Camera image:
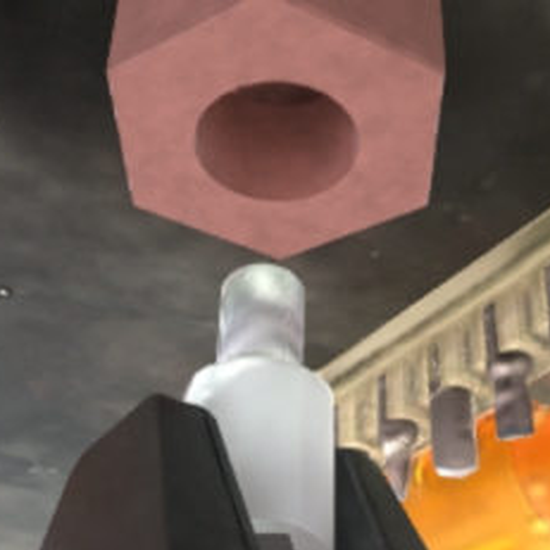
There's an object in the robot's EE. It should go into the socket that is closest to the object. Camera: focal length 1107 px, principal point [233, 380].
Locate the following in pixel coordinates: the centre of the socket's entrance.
[276, 145]
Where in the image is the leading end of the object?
[263, 288]
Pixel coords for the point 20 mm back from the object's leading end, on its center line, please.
[254, 495]
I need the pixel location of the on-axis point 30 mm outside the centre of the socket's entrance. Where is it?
[264, 387]
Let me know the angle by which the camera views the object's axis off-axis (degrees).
51 deg
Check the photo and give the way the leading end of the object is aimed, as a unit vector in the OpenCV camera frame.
[0.05, -0.83, 0.56]
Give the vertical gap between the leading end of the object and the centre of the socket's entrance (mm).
25.2 mm
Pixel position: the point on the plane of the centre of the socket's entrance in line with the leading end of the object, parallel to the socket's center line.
[273, 83]
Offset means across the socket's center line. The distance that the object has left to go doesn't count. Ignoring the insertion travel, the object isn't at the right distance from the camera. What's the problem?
It's too close to the camera.
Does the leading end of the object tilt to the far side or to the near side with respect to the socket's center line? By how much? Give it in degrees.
Far side, 1 deg
